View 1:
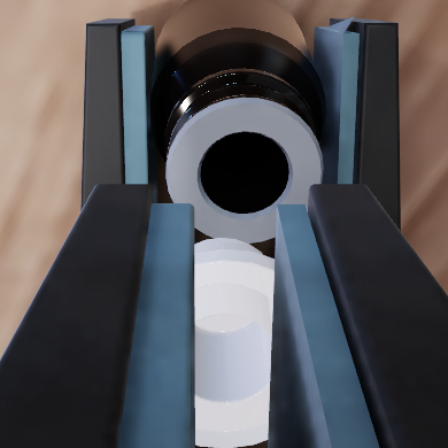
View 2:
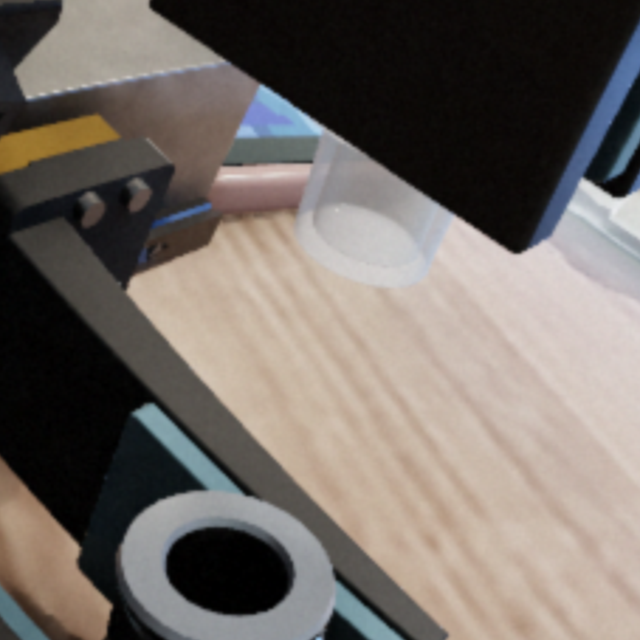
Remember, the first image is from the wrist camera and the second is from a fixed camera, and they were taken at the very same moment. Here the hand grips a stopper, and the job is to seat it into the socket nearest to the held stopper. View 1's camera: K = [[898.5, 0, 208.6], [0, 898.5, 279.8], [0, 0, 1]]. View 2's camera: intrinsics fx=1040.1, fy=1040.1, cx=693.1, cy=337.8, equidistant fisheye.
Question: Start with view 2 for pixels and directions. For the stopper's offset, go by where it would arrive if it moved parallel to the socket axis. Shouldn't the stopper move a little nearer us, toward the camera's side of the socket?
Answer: Yes
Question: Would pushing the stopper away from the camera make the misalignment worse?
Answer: Yes
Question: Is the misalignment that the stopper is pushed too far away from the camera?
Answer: Yes
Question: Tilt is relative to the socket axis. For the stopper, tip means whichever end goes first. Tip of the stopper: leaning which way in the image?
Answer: Left
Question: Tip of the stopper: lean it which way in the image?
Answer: Right
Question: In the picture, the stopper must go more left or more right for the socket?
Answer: More left
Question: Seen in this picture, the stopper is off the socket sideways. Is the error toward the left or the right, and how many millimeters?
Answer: Toward the right, 4.3 mm
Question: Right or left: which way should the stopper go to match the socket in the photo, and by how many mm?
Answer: Left, 4.3 mm
